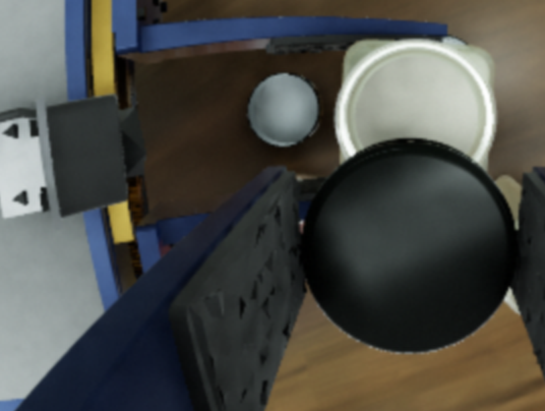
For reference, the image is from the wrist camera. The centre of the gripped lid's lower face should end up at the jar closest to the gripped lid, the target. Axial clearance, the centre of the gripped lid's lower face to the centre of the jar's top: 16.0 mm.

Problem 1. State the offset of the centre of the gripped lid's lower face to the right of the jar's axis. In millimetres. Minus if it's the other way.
-1
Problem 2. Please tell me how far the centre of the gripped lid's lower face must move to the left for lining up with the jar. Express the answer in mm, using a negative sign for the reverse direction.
-1
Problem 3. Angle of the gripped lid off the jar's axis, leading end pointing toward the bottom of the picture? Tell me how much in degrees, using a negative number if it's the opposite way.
5
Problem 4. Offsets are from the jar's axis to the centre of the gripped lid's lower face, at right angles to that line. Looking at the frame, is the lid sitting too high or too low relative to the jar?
Too low
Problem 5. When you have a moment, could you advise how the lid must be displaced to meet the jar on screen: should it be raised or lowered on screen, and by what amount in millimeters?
Raised, 24 mm
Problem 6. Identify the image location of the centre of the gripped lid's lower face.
[409, 240]
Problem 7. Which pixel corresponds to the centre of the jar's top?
[415, 119]
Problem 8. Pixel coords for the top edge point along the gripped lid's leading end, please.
[408, 137]
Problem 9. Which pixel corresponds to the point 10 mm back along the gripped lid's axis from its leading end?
[409, 251]
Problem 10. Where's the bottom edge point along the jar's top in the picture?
[416, 196]
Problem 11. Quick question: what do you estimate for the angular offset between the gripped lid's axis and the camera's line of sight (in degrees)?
12
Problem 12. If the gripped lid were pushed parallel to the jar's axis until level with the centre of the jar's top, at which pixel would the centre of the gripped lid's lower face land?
[410, 220]
